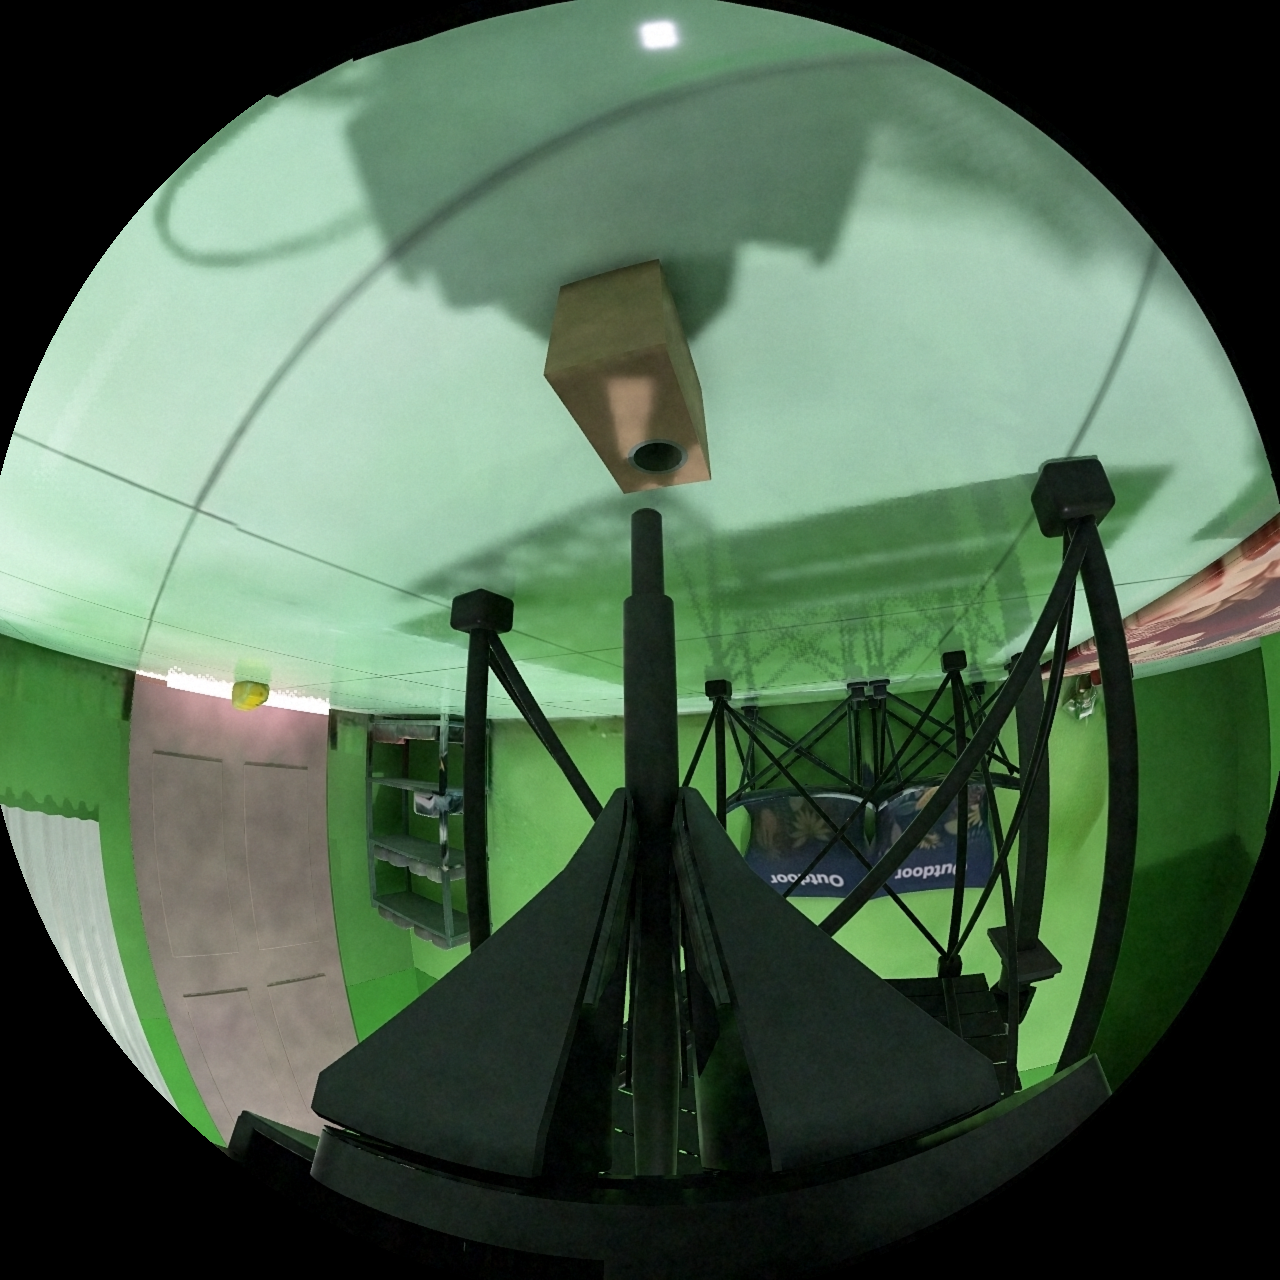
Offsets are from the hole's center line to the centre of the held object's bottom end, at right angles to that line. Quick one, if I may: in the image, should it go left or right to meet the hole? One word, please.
right
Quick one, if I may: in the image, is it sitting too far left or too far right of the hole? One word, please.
left
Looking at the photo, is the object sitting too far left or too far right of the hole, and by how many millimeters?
Too far left, 3.3 mm
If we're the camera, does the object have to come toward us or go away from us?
toward us
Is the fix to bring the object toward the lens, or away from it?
Toward the lens, 2.9 mm.
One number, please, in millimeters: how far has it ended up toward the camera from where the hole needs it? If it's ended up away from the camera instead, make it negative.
-2.9 mm
